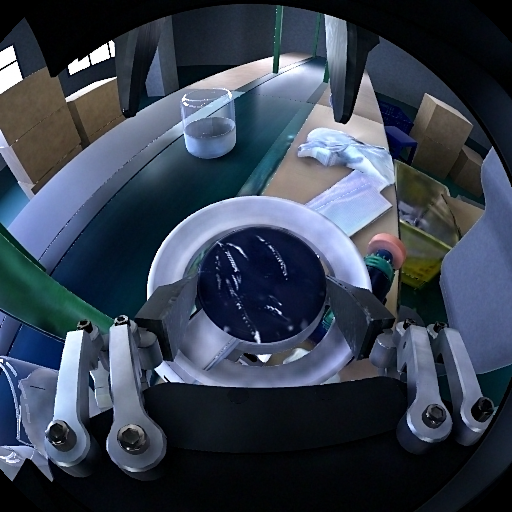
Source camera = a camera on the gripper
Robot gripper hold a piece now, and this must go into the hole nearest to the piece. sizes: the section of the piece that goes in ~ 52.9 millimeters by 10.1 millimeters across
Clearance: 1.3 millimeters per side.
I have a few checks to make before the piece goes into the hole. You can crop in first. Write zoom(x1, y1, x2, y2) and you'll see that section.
zoom(190, 270, 300, 380)
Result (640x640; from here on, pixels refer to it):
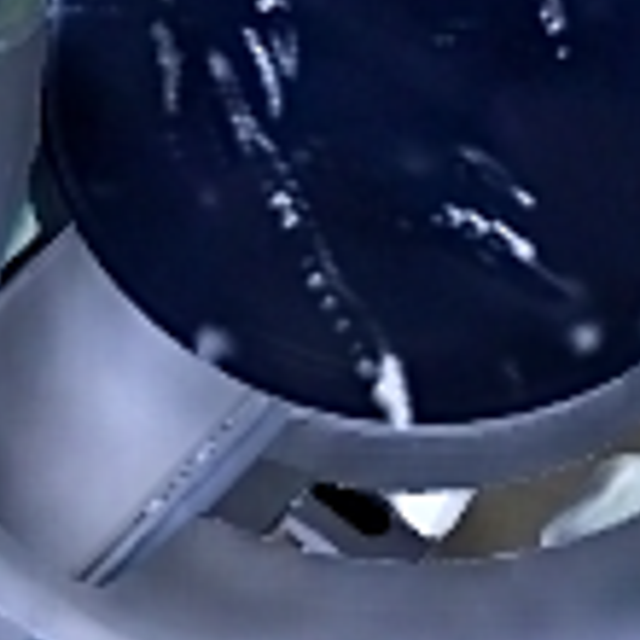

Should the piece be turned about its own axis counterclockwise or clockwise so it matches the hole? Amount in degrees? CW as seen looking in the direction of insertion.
Counterclockwise, 2°

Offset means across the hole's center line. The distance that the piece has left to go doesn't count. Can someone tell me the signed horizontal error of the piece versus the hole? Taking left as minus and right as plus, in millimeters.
+14 mm

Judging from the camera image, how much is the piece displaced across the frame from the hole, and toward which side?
14 mm toward the right

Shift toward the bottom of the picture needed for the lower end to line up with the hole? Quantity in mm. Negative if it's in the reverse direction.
-4

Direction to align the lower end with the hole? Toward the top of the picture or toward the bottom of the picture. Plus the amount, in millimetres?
Up, 4 mm

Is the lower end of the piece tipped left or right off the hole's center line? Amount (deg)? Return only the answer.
Left, 1°

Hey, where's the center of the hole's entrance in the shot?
(304, 456)

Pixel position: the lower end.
(361, 457)

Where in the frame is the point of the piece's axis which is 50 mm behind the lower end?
(368, 407)

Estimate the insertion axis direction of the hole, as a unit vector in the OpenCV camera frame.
[-0.03, 0.55, 0.83]

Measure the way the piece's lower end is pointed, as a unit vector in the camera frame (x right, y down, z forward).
[-0.04, 0.57, 0.82]

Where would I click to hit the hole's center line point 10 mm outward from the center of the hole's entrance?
(303, 449)

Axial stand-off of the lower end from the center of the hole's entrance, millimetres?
Can't tell exactly when looking along the axis: about 14 to 48 mm. A side view would settle it.

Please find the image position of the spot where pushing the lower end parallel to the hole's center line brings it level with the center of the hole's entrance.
(360, 473)
